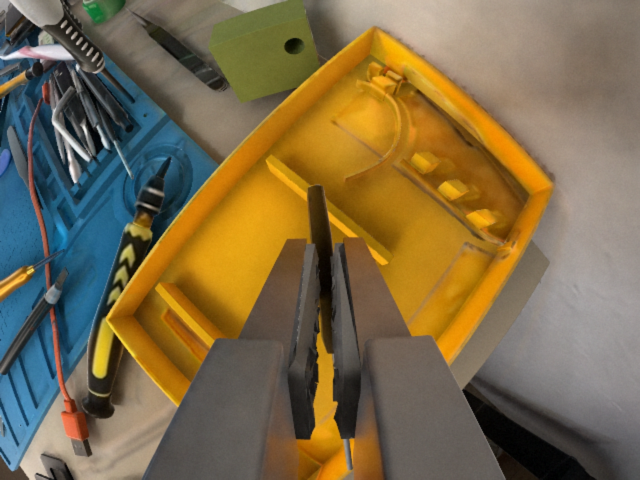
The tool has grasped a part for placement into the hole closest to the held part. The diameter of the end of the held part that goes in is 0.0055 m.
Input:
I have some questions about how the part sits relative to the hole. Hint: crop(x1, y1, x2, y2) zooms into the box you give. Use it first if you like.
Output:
crop(120, 0, 510, 390)
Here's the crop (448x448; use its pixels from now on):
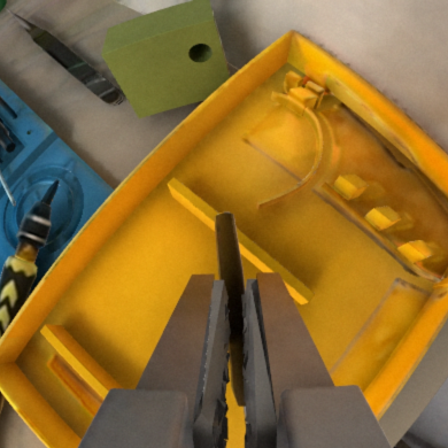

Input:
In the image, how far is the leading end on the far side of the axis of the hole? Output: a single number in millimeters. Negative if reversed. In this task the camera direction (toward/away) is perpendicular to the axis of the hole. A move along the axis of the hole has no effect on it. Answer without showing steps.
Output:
-1.9

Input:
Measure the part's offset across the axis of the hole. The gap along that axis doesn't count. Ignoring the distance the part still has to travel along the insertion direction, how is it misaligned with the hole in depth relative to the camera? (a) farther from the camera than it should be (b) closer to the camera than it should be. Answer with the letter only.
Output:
b

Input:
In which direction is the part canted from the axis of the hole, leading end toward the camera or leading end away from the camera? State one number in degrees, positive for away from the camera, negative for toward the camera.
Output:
-11

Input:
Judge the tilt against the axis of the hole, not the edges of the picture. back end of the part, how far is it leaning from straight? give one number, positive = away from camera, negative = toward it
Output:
+11°

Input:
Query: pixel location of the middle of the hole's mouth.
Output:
[200, 53]

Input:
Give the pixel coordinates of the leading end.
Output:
[223, 215]

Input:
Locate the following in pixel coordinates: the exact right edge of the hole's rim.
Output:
[212, 51]

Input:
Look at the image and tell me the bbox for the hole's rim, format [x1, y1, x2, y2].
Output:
[188, 43, 212, 62]

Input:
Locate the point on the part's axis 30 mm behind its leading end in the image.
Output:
[240, 348]

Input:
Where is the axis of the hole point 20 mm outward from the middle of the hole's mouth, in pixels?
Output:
[204, 85]

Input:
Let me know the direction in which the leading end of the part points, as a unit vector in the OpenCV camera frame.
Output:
[-0.12, -0.98, 0.17]

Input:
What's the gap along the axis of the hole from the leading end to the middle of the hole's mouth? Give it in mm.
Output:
70.6 mm

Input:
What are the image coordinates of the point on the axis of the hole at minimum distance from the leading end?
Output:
[223, 219]

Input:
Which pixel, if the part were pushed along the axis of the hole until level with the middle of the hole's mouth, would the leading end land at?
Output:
[200, 48]

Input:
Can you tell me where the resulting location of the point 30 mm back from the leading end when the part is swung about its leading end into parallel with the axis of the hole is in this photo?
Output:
[241, 346]
